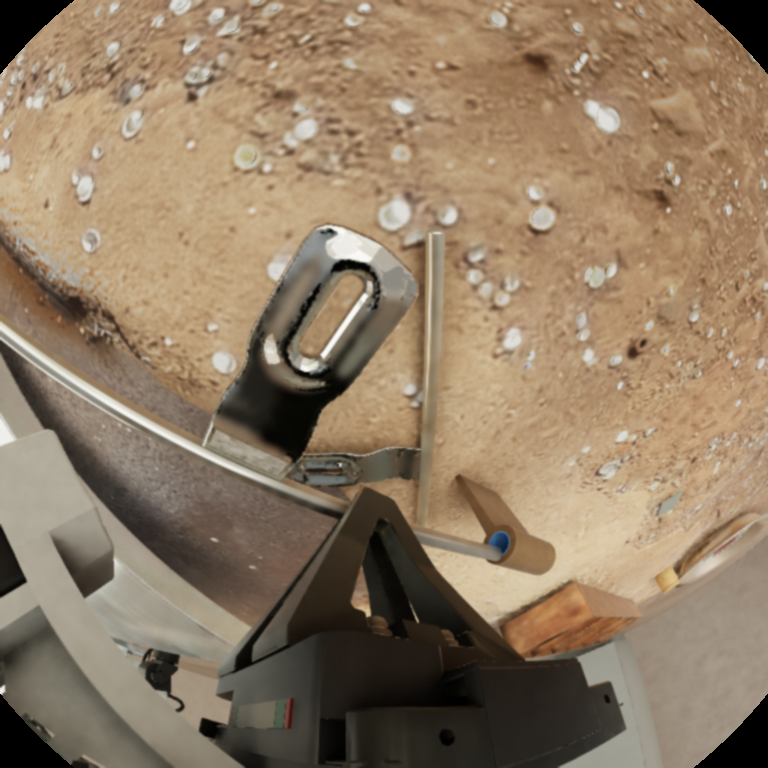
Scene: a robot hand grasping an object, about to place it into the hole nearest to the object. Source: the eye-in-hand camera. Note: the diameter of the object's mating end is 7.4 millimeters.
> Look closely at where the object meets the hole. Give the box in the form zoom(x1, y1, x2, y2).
zoom(430, 490, 530, 590)
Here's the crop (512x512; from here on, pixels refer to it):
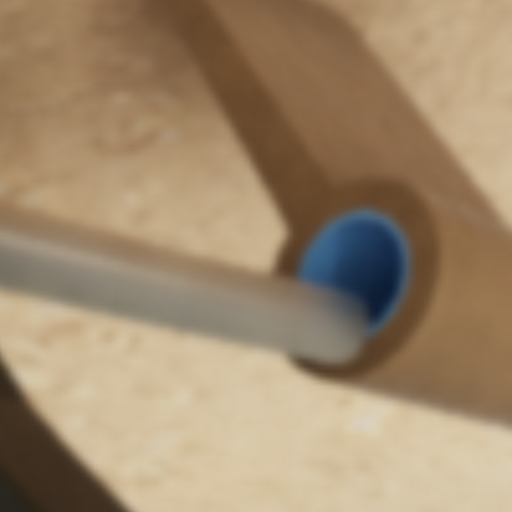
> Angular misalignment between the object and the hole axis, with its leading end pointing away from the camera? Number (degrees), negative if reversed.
-1
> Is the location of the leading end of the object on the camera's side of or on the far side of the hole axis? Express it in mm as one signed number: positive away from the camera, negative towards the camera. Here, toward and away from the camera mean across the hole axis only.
-2
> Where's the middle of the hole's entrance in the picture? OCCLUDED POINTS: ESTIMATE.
[351, 277]
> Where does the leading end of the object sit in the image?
[346, 329]
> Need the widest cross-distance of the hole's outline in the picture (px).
126
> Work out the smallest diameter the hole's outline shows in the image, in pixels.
95
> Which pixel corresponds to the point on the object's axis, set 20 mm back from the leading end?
[215, 299]
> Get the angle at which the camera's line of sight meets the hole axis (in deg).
39
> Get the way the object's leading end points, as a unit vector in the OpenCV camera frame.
[0.81, 0.45, 0.37]
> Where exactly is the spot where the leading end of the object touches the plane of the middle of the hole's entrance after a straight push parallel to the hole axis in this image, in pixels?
[350, 330]
